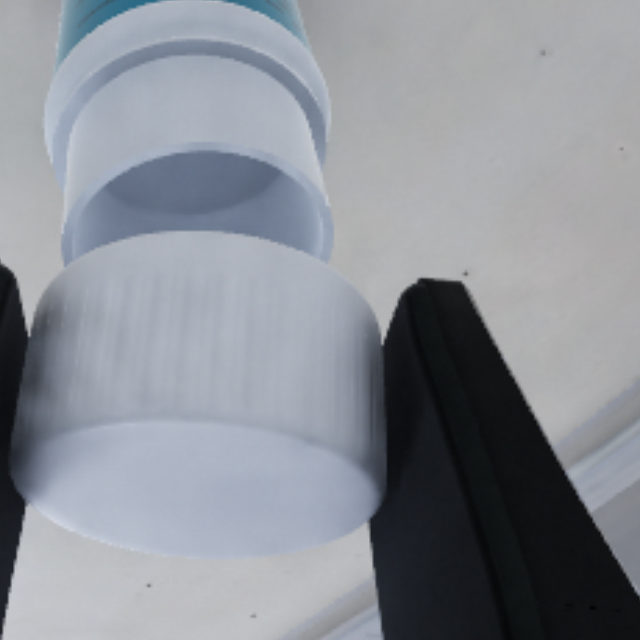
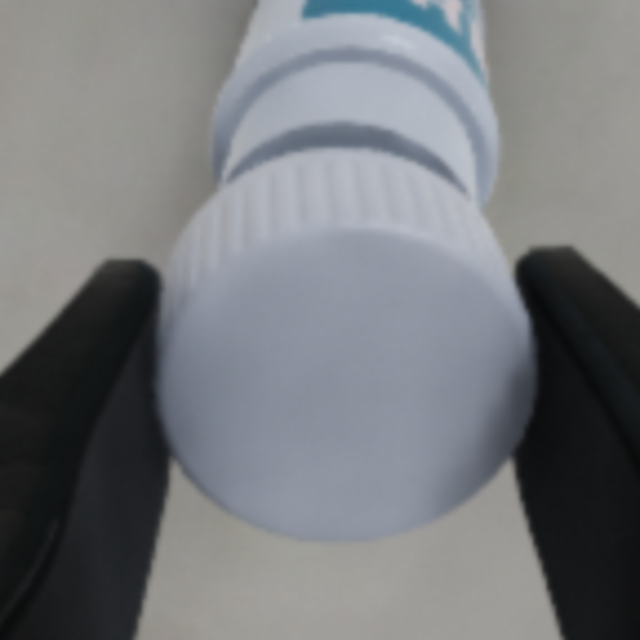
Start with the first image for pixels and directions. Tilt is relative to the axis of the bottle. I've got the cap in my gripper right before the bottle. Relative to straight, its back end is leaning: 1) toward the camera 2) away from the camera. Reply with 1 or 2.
2
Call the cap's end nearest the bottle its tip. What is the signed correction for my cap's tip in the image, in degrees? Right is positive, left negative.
-8°
